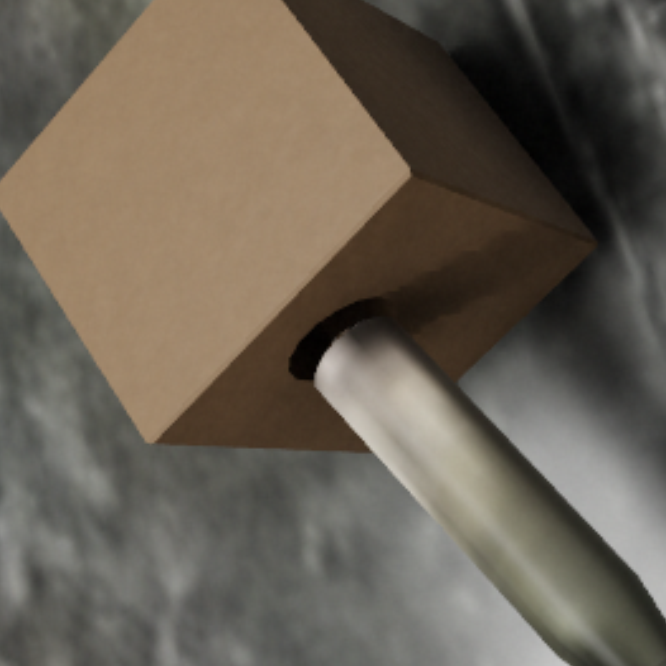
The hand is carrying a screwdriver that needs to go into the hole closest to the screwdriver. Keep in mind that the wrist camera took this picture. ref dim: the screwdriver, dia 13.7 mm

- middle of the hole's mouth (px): (343, 339)
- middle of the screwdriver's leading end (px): (348, 345)
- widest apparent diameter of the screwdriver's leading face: 92 px
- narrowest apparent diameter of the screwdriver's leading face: 44 px
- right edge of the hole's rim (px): (395, 303)
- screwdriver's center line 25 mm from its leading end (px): (466, 473)
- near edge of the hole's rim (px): (327, 316)
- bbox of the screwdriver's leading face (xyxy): [310, 310, 385, 380]
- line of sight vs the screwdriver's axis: 62°
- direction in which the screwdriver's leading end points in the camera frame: [-0.66, -0.67, 0.35]
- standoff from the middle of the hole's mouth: 1.2 mm
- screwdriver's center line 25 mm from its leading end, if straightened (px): (450, 491)
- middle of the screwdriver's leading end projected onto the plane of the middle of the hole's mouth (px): (344, 339)
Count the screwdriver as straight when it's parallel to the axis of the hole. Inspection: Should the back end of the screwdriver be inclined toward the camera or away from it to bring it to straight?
The back end should be inclined 3° away from the camera.
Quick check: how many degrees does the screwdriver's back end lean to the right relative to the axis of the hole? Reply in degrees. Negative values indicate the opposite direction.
7
